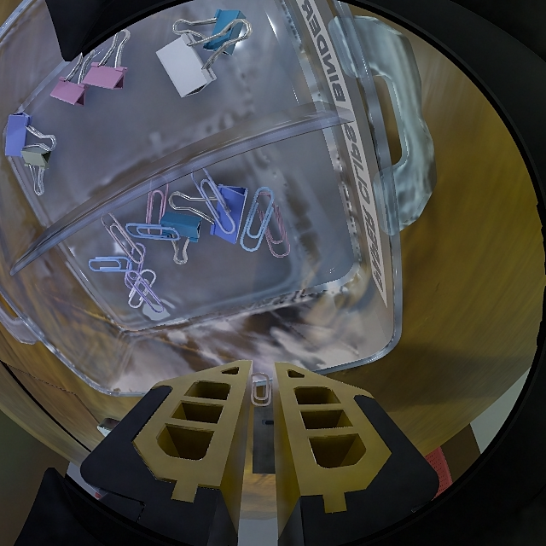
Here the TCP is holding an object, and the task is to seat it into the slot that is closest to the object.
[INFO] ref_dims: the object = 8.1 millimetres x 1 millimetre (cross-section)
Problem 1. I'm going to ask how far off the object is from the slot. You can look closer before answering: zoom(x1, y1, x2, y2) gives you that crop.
zoom(220, 360, 320, 460)
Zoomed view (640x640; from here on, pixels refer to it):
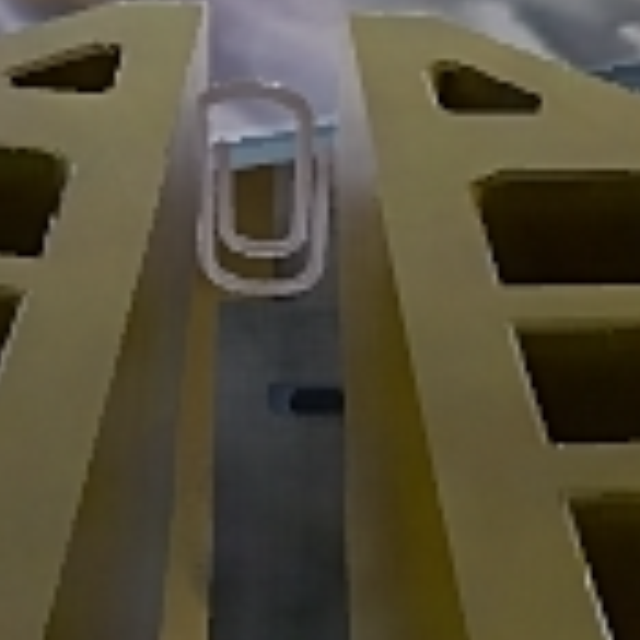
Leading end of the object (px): [261, 291]
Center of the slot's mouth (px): [334, 398]
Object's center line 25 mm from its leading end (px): [264, 118]
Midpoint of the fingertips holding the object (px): [266, 70]
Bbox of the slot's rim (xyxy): [265, 381, 403, 414]
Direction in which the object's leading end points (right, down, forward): [-0.04, 0.78, 0.62]

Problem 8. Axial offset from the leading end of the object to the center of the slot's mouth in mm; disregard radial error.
Hard to tell from nearly end-on: probably 0 to 9 mm. A side view would help.
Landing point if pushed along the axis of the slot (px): [264, 294]

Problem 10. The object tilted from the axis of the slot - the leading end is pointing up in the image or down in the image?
Down

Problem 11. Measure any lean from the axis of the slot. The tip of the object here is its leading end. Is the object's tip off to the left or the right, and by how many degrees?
The left, 5.9°

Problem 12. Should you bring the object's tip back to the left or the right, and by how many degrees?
The right, 5.9°

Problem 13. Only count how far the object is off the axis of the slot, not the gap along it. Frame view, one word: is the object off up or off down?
up

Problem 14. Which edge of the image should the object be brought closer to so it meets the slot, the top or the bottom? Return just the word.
bottom
